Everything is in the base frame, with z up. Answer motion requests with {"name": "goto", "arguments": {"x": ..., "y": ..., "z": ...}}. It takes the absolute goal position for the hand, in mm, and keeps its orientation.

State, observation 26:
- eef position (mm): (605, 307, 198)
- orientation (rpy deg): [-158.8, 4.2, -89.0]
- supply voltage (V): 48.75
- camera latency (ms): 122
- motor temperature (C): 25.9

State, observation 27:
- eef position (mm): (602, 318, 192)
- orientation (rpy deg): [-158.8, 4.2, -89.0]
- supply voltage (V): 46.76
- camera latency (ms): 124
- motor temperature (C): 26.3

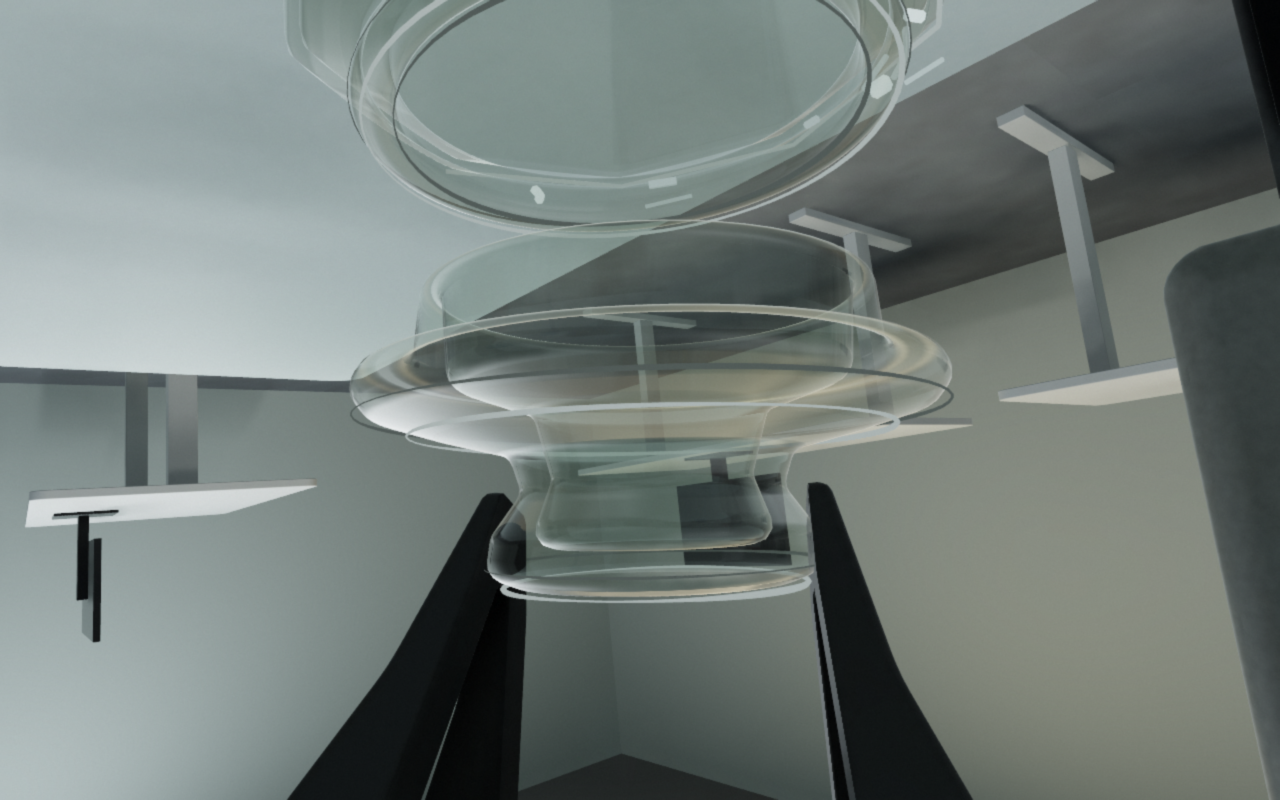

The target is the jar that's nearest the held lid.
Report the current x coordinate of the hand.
602
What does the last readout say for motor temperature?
26.3 C
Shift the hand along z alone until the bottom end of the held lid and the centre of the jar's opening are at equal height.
{"name": "goto", "arguments": {"x": 602, "y": 318, "z": 162}}
